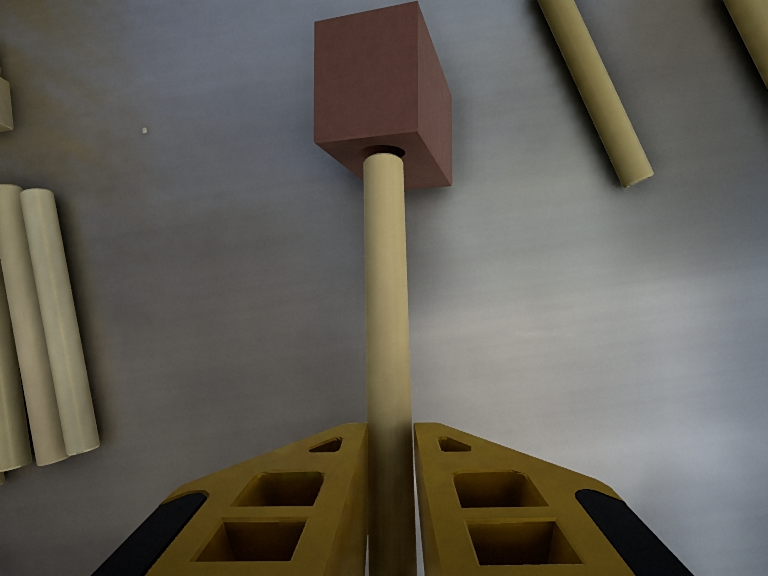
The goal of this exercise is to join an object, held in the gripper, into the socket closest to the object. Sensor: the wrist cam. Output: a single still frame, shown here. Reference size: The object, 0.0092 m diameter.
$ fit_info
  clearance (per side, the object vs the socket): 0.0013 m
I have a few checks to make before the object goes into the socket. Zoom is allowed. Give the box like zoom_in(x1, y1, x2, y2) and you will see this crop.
zoom_in(240, 50, 510, 320)
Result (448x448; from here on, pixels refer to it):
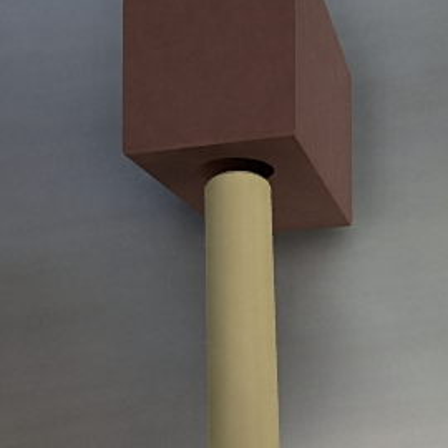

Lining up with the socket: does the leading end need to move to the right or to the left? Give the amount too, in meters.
Left, 0.0003 m

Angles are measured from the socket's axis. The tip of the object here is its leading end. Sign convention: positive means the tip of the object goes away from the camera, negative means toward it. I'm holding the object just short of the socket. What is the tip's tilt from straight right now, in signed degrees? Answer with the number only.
10.4

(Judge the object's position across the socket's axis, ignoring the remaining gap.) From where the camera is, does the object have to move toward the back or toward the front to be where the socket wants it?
back

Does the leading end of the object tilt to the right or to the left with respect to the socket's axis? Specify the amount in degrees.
Left, 1.2°
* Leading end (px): (237, 185)
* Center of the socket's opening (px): (235, 171)
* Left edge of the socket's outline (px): (196, 171)
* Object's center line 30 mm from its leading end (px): (242, 396)
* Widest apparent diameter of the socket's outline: 77 px
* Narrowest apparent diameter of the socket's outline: 26 px
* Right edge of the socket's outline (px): (274, 171)
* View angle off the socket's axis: 71.0°
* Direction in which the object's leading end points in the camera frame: [-0.02, -0.97, 0.23]
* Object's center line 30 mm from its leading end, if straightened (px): (237, 401)
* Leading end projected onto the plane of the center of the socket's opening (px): (237, 149)
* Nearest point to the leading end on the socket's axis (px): (235, 204)
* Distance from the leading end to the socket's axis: 0.0088 m
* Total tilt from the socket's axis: 10.5°
